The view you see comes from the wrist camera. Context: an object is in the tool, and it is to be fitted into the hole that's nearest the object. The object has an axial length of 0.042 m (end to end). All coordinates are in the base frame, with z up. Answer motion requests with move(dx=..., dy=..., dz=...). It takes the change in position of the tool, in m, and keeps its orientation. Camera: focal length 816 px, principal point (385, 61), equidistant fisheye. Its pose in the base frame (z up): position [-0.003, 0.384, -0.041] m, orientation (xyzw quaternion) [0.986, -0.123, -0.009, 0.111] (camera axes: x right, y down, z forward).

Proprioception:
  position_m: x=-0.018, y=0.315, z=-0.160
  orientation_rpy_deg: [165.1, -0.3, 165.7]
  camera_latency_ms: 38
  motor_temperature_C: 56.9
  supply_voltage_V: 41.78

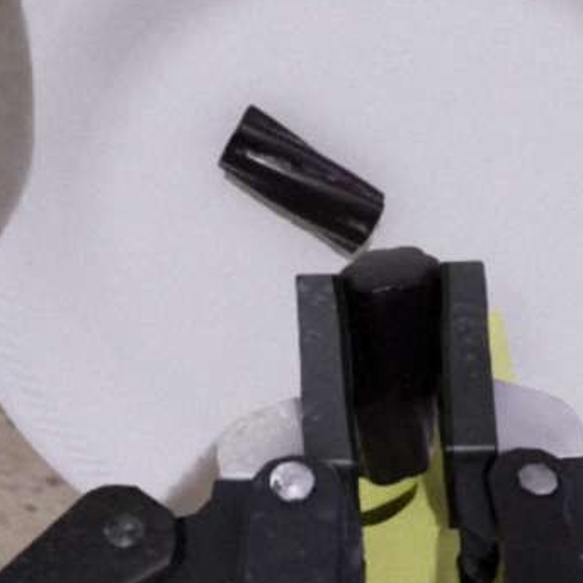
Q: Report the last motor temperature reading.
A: 56.9 C
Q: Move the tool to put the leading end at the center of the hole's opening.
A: move(dx=-0.006, dy=-0.006, dz=0.001)
